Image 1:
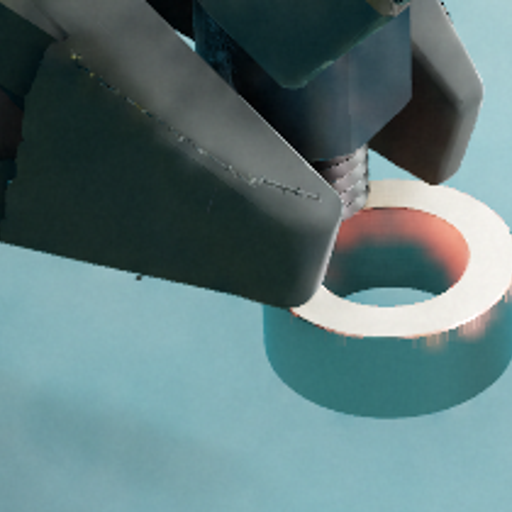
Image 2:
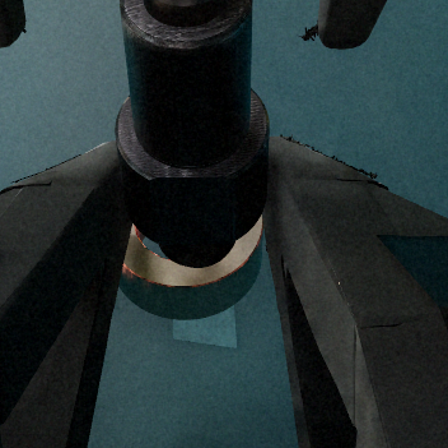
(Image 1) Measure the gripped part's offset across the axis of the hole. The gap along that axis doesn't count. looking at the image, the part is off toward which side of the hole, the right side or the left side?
the left side

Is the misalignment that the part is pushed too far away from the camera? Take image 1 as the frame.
Yes
